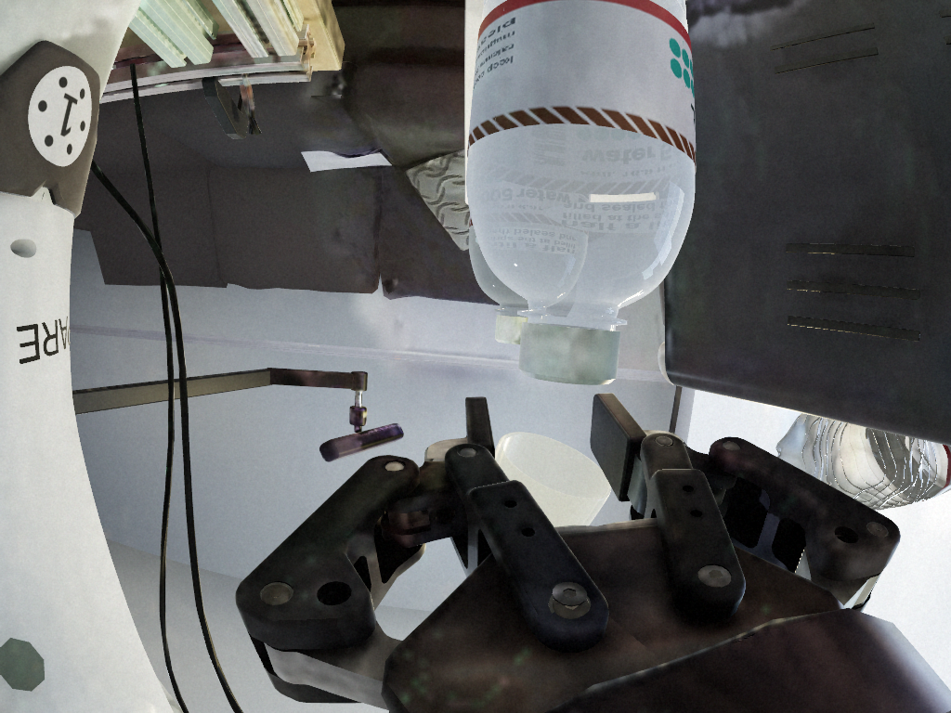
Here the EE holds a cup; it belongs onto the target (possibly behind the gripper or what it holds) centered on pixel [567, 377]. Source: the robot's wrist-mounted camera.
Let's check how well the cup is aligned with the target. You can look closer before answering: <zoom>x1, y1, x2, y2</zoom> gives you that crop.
<zoom>470, 320, 670, 520</zoom>
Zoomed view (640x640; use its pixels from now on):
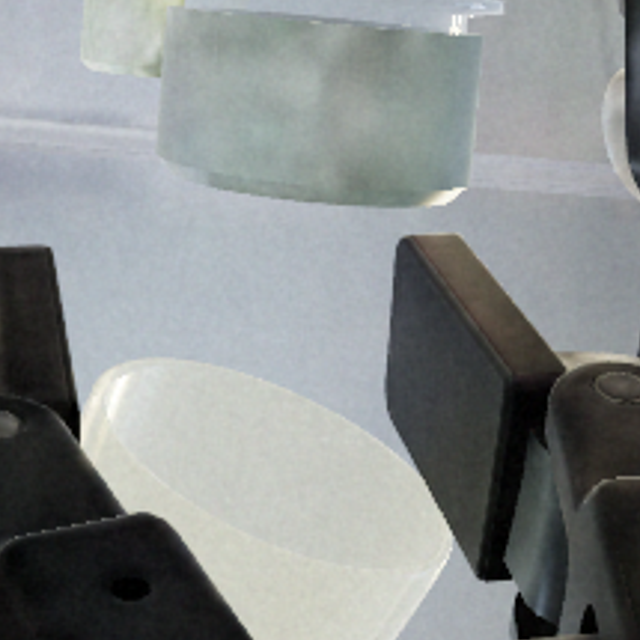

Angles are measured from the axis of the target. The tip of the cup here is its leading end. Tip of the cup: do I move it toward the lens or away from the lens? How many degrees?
Away from the lens, 7°

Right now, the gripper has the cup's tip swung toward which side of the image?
Right

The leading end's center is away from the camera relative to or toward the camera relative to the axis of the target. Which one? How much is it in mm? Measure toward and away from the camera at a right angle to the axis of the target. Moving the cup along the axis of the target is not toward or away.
away, 16 mm

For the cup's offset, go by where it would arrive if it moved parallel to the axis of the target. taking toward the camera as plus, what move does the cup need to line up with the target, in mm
+16 mm

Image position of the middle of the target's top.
[311, 183]

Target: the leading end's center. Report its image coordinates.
[277, 457]

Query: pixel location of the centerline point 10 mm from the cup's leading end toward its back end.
[237, 539]

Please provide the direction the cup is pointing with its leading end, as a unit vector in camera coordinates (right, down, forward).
[0.35, -0.90, -0.26]

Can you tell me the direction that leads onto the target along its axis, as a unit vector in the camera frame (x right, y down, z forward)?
[0.08, -0.99, -0.10]

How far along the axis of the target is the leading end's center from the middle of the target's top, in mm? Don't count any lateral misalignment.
29 mm

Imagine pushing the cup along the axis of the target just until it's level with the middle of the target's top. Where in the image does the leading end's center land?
[309, 163]
